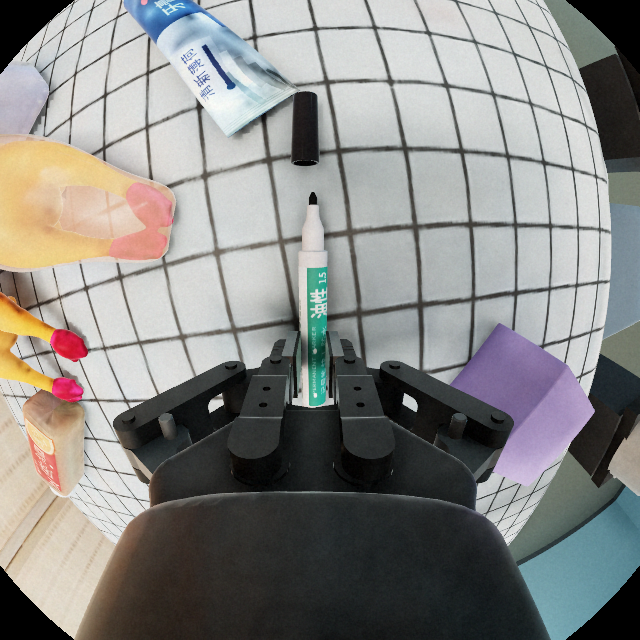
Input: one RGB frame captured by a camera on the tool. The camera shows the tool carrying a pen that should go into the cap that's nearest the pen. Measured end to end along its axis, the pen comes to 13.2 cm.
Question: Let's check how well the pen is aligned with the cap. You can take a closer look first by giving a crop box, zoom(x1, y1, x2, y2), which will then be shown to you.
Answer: zoom(270, 150, 370, 250)
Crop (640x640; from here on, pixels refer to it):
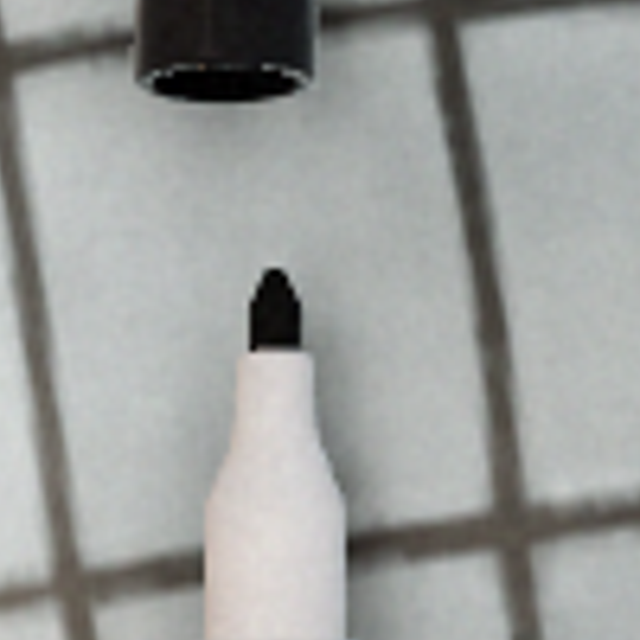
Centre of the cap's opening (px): [225, 84]
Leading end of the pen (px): [275, 270]
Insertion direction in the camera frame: [0.00, -0.95, -0.31]
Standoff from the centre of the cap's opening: 16 mm
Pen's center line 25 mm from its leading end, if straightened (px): [277, 568]
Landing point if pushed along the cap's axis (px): [274, 84]
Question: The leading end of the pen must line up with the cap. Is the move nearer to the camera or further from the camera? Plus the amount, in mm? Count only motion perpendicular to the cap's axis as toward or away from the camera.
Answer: Unclear from this view: probably between 7 mm nearer and 3 mm further. A closer look or another angle would help.
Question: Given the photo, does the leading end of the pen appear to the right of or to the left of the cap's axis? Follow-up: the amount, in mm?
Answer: Right, 4 mm
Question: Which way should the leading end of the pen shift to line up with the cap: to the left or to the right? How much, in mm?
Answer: Left, 4 mm
